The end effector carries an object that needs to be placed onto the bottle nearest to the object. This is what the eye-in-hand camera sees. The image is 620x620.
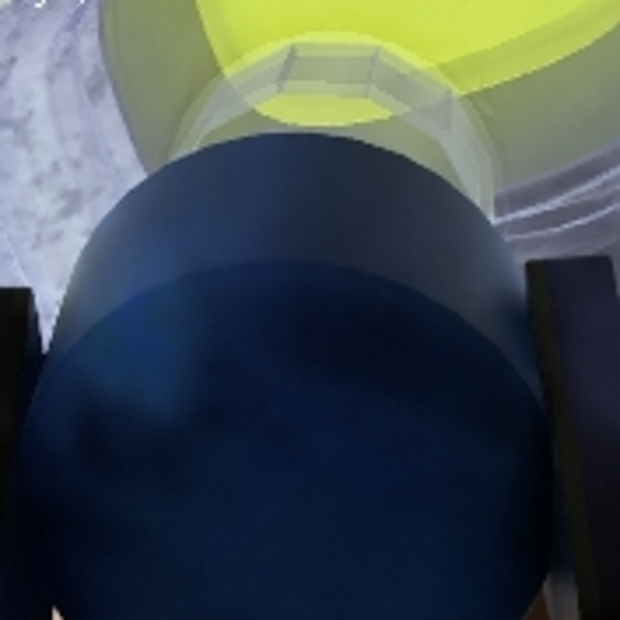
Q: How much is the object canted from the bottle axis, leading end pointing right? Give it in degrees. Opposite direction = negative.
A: -5
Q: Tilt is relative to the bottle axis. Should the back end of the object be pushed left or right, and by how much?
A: Left, 5°
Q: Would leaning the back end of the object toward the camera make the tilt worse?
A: No
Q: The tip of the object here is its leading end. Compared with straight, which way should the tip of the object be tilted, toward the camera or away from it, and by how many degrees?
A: Away from the camera, 9°
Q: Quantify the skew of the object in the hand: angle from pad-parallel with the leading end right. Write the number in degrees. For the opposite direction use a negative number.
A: 2
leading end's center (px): [295, 345]
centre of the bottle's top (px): [318, 249]
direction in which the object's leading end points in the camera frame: [0.09, -0.42, 0.90]
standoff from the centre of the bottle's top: 30 mm
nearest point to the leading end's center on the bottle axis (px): [295, 342]
